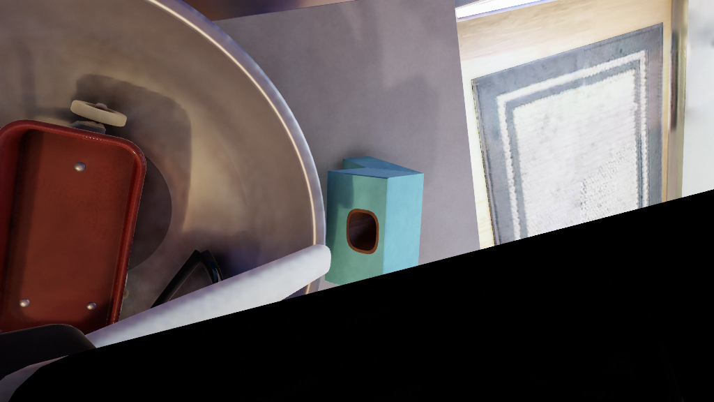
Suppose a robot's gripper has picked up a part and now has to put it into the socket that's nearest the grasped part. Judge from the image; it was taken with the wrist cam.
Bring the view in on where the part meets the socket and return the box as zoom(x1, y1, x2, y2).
zoom(200, 130, 410, 340)
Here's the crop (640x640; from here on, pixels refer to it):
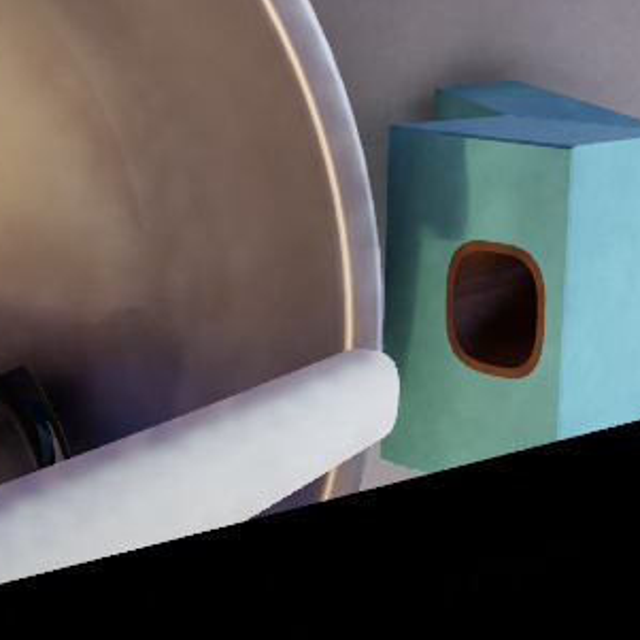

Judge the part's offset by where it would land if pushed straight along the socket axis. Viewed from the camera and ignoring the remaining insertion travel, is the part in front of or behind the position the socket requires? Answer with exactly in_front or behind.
in_front

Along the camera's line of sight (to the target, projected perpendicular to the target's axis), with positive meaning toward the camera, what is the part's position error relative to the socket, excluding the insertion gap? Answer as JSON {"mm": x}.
{"mm": 0.7}

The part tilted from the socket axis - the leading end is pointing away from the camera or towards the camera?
away

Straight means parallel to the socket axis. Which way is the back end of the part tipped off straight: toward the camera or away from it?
The back end is tipped toward the camera.
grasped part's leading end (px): [368, 391]
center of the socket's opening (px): [494, 309]

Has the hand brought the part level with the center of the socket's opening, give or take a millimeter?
no
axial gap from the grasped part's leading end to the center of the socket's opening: 30.5 mm
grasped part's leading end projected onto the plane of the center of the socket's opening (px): [509, 345]
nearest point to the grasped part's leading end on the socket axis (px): [352, 350]
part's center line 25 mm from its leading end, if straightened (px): [217, 442]
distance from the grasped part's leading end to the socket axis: 5.6 mm
